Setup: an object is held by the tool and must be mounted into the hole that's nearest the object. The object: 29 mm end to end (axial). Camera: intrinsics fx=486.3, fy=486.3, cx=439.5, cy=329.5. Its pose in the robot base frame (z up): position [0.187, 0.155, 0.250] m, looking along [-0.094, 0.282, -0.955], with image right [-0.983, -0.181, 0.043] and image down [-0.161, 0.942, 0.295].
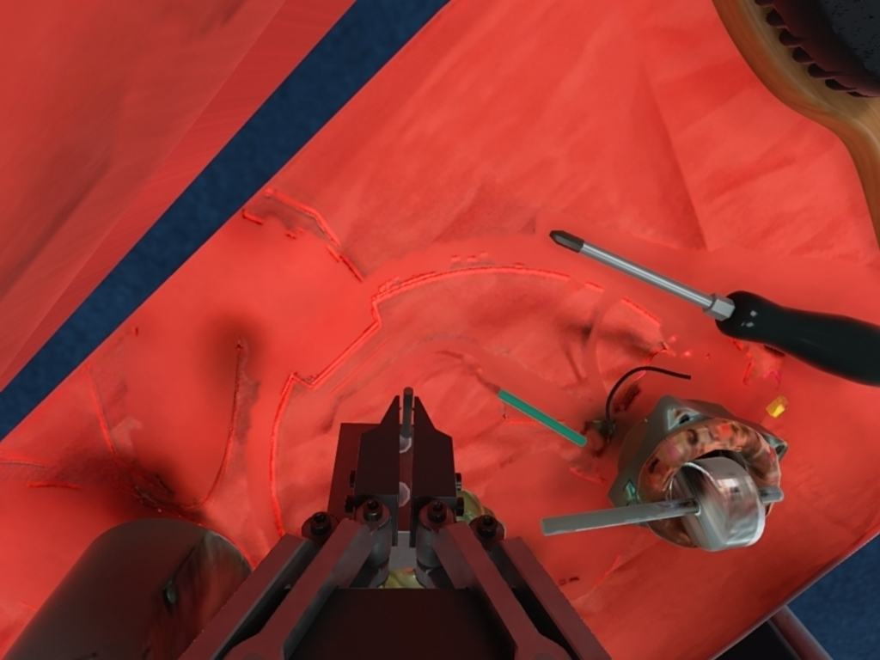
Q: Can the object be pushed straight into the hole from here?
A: No. Move the object 4 mm to the left and 2 mm further from the camera. Then slide it straight in.

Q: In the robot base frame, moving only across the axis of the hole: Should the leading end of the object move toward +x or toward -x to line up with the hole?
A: +x

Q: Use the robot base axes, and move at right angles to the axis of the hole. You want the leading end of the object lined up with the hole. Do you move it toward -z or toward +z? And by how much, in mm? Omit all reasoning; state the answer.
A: -z, 2 mm

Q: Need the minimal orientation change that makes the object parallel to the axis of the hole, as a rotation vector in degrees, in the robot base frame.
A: [0, 0, 1]

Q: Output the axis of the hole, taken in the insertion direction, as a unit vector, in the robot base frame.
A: [-0.12, 0.89, -0.43]

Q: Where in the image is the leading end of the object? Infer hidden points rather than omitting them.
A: (406, 434)

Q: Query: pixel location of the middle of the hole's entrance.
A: (398, 441)

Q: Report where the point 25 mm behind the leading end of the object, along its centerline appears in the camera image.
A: (408, 396)

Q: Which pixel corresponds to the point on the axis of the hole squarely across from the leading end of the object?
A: (398, 430)

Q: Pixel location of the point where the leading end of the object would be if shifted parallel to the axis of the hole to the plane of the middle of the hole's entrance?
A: (406, 446)
